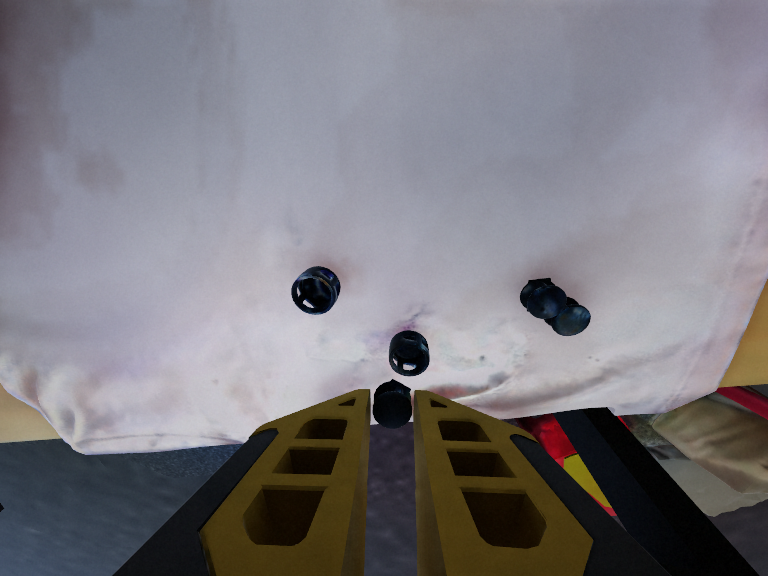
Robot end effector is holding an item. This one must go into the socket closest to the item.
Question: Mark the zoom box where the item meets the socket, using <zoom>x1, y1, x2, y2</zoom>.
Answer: <zoom>320, 310, 440, 430</zoom>
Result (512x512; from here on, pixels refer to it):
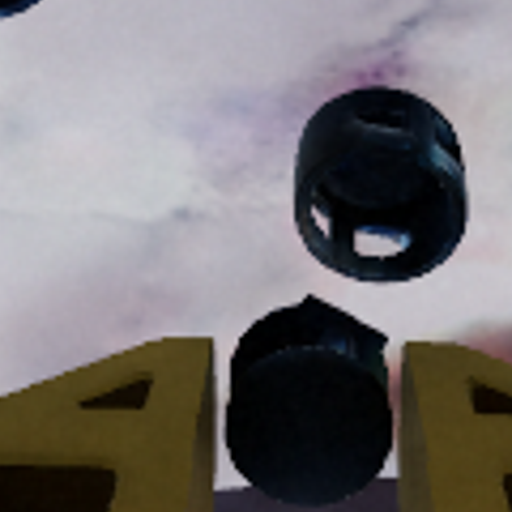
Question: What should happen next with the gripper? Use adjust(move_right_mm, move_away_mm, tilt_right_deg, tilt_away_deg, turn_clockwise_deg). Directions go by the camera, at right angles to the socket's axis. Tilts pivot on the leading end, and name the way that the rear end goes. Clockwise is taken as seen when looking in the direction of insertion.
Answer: adjust(6.2, -4.9, -2, 13, 0)
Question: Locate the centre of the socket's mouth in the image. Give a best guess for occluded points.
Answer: (380,218)
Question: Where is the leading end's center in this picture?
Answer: (308,374)
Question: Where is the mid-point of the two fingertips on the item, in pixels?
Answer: (307,378)
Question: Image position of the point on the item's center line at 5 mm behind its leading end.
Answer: (308,412)
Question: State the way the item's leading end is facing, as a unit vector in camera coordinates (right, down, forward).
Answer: [0.03, -0.18, 0.98]
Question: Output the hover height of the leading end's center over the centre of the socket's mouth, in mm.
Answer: 14.0 mm
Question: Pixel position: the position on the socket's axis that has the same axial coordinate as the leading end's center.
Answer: (384,332)
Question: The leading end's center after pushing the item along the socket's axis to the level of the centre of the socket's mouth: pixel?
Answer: (313,258)
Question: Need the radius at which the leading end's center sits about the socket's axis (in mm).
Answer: 7.9 mm
